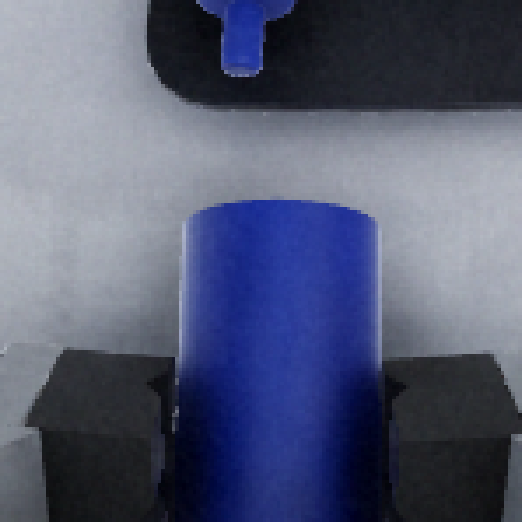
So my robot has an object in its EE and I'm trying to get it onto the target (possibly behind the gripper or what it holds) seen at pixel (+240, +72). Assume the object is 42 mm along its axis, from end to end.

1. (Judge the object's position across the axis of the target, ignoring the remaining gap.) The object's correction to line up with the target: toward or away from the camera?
Away

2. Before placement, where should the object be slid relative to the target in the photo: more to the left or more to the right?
It should be slid more to the left.

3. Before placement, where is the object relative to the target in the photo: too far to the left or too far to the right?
It's too far to the right.

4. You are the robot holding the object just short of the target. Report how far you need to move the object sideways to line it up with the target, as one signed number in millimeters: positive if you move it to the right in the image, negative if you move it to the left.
-5 mm

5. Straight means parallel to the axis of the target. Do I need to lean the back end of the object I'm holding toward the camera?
No.

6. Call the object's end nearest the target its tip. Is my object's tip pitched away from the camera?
Yes.

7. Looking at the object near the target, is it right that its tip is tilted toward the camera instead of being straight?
No
